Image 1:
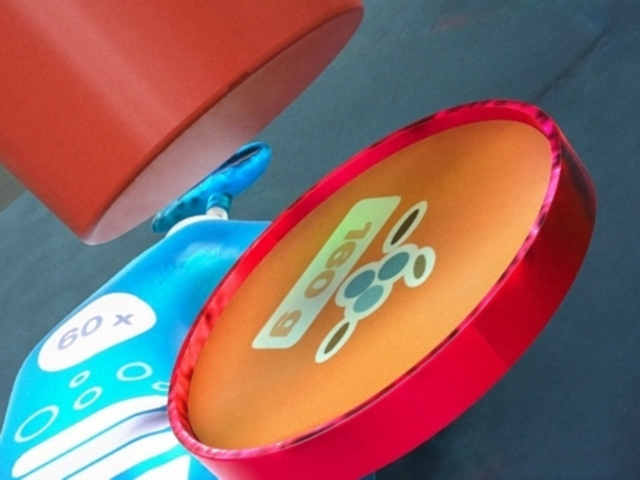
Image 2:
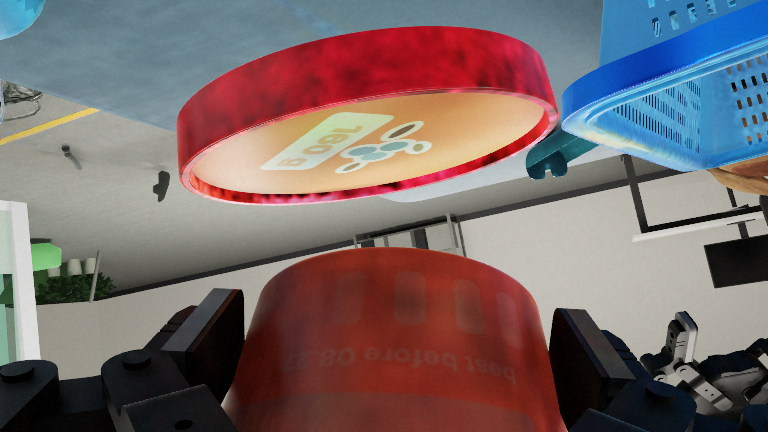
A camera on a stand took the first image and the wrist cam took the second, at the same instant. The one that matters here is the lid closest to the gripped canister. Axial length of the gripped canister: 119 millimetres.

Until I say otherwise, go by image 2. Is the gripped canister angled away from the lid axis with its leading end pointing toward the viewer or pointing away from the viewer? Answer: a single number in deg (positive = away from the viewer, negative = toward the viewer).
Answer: 27
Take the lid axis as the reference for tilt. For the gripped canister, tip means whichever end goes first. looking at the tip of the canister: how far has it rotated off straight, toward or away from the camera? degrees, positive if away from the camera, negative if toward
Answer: +27°
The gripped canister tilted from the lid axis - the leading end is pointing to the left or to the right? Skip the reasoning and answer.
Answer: Right
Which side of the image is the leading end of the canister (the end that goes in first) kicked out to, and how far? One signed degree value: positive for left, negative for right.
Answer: -11°
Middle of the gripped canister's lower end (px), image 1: (228, 128)
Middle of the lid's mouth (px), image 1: (357, 271)
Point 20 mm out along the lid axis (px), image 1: (306, 212)
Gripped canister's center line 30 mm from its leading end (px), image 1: (143, 29)
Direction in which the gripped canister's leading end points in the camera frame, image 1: [0.65, 0.76, -0.08]
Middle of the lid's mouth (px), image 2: (372, 162)
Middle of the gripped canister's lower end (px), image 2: (397, 316)
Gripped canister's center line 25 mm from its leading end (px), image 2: (393, 398)
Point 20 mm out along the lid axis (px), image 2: (382, 224)
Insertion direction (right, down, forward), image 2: [-0.17, -0.97, 0.15]
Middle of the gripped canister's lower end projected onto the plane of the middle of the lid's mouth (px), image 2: (370, 163)
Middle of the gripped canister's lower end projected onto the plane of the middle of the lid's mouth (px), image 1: (355, 274)
